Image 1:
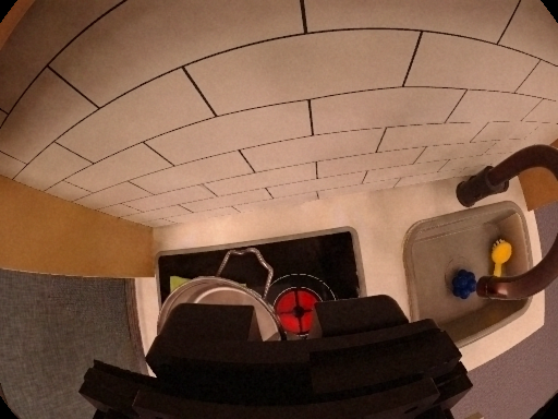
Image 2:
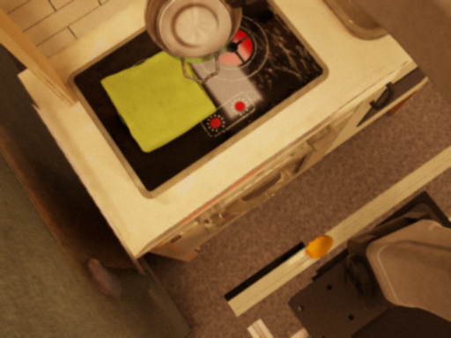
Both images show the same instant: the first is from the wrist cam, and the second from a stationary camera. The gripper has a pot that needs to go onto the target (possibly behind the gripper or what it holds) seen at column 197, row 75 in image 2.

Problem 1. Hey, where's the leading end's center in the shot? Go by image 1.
(230, 335)
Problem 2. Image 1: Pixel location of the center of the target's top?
(251, 319)
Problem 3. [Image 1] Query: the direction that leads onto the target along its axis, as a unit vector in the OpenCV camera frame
[0.17, 0.24, 0.96]
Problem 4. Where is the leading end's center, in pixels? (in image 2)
(195, 26)
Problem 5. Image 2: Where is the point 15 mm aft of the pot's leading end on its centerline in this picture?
(194, 19)
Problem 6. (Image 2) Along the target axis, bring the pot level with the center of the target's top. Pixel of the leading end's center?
(202, 64)
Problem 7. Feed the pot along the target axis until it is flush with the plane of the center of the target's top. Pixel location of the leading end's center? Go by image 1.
(261, 312)
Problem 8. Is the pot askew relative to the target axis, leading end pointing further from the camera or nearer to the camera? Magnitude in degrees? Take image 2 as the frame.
1° further
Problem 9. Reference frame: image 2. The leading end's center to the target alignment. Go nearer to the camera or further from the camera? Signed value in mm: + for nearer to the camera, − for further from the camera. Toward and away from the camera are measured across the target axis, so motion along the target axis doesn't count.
13.2
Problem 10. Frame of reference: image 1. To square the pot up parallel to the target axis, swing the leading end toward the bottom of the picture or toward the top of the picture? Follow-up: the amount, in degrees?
1° down
